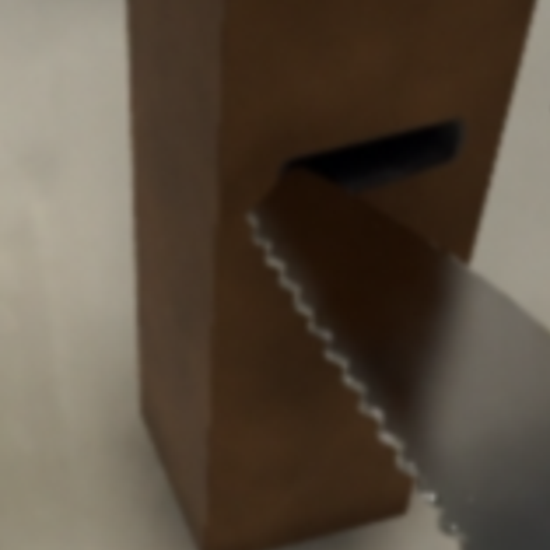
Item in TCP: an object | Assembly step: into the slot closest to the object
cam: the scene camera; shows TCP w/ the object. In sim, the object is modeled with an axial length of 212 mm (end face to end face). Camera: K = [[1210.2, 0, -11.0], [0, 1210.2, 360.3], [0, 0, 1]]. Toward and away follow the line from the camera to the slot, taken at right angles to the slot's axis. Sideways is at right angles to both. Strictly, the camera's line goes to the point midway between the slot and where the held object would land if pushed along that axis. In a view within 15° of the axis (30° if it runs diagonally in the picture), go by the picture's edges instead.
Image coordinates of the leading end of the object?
(287, 174)

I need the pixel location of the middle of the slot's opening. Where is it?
(371, 164)

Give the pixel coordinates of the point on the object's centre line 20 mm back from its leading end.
(400, 327)

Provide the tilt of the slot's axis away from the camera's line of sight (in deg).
48

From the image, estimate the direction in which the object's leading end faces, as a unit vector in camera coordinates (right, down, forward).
[-0.30, -0.71, 0.64]

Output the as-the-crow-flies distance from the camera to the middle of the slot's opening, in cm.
12.5 cm

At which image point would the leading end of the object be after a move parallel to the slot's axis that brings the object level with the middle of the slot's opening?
(270, 147)

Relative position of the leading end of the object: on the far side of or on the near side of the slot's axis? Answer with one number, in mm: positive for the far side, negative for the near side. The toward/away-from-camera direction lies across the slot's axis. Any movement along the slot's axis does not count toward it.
-9.8

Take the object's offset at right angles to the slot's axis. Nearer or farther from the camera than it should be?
nearer

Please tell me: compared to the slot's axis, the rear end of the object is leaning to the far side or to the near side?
far side

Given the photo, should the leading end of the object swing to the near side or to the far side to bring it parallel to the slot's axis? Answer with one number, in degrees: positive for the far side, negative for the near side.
3

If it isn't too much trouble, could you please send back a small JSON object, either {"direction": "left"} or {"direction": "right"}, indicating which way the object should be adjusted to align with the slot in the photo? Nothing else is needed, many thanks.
{"direction": "right"}

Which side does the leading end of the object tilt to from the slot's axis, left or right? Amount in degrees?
3° left

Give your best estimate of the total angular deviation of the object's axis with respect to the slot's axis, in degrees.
4
